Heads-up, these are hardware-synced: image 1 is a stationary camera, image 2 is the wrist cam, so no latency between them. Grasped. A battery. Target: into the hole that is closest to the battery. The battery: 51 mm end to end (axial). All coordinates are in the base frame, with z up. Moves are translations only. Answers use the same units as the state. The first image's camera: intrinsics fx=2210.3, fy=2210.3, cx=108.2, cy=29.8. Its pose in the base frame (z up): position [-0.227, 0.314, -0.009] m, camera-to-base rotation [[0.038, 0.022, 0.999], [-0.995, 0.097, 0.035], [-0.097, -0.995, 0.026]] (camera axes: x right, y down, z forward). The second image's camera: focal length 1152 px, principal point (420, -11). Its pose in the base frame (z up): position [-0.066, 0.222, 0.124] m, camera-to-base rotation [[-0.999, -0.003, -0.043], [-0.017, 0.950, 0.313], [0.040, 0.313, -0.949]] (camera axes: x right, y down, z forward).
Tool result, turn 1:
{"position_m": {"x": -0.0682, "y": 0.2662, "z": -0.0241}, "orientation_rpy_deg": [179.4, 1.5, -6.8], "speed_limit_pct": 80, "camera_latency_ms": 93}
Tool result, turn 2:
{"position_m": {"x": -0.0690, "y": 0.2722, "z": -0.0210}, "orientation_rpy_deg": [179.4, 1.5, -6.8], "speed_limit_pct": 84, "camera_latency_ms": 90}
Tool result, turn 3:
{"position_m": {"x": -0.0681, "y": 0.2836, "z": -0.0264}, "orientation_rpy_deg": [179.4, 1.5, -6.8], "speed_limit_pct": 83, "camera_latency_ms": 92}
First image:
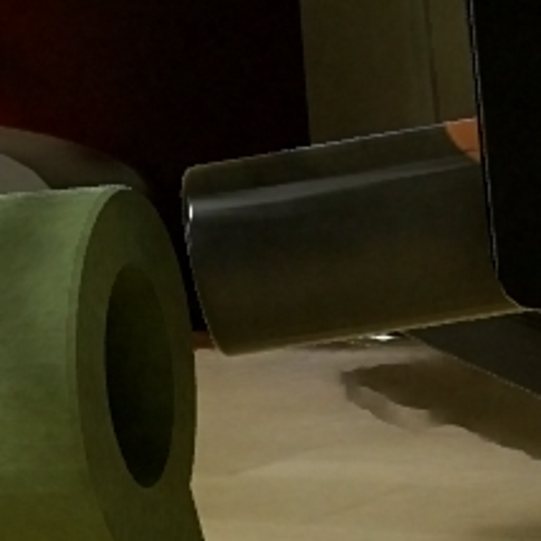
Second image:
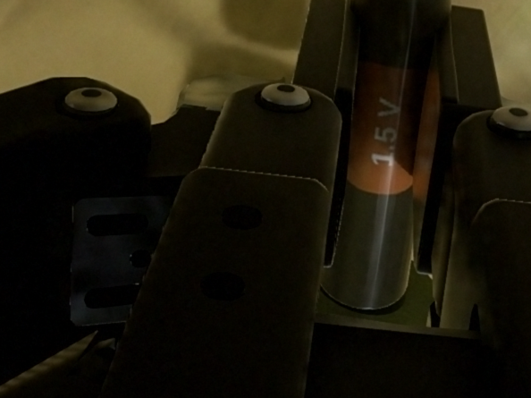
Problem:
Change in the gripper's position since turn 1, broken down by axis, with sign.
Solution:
{"x": 0.0001, "y": 0.0174, "z": -0.0023}
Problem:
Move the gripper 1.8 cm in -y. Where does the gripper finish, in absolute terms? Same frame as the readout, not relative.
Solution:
{"x": -0.0681, "y": 0.2656, "z": -0.0264}
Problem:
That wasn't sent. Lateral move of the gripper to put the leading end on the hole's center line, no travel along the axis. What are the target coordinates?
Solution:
{"x": -0.0688, "y": 0.2838, "z": -0.0341}
